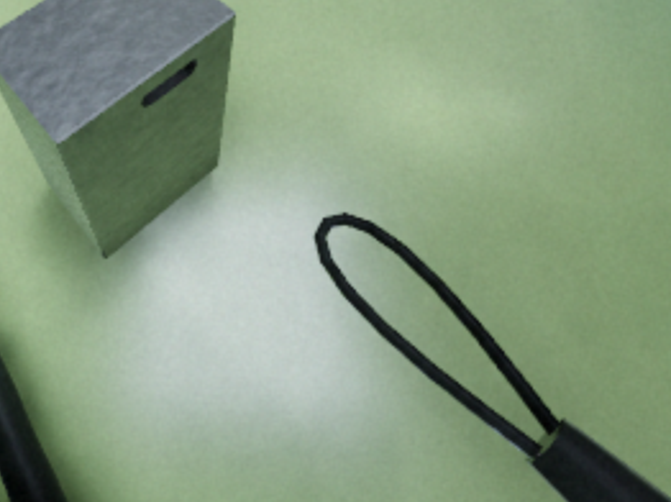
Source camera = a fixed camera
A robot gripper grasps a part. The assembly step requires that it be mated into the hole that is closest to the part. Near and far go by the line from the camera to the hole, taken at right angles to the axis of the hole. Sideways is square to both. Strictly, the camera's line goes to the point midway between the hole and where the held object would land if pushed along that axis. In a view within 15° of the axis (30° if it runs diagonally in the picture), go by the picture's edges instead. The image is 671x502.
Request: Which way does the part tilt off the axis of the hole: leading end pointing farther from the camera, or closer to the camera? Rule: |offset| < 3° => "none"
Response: farther
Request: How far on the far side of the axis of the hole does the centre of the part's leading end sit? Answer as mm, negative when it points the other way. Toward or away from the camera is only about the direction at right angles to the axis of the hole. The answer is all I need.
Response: -4.0
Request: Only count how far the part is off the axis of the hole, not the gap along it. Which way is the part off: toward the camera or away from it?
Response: Toward the camera, 4.0 mm.
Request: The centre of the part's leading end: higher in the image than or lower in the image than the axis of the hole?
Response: higher
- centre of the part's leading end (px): [322, 218]
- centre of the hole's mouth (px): [169, 84]
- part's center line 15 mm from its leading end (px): [438, 331]
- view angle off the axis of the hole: 65.0°
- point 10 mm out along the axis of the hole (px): [216, 127]
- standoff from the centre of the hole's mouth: 28.4 mm
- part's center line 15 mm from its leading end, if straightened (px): [441, 327]
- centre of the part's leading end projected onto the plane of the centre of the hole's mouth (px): [164, 73]
